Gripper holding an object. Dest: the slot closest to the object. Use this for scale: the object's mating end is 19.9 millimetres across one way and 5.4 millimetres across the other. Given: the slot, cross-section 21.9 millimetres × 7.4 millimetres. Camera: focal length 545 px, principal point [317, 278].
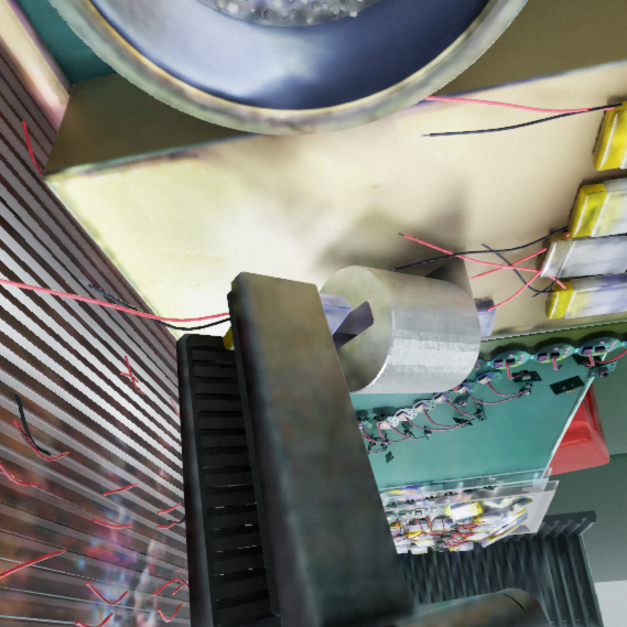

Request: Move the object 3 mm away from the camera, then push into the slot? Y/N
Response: No. Roll the object 16° clockwise, as seen from its tail end. Then make that move, and slide it straight in.
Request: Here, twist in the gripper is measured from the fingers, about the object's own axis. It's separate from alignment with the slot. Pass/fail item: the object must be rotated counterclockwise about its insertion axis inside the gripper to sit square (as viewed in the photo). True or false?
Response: False
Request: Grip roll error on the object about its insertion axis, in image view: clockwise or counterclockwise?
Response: counterclockwise
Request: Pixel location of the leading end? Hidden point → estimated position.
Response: [331, 327]
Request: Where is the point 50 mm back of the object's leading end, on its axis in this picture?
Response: [155, 311]
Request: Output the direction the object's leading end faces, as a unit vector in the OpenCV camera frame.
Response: [0.79, 0.12, 0.61]
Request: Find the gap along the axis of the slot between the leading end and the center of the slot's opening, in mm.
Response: 8 mm
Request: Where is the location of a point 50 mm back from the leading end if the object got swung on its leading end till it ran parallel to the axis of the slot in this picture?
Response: [154, 313]
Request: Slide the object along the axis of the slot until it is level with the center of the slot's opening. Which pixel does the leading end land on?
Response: [353, 329]
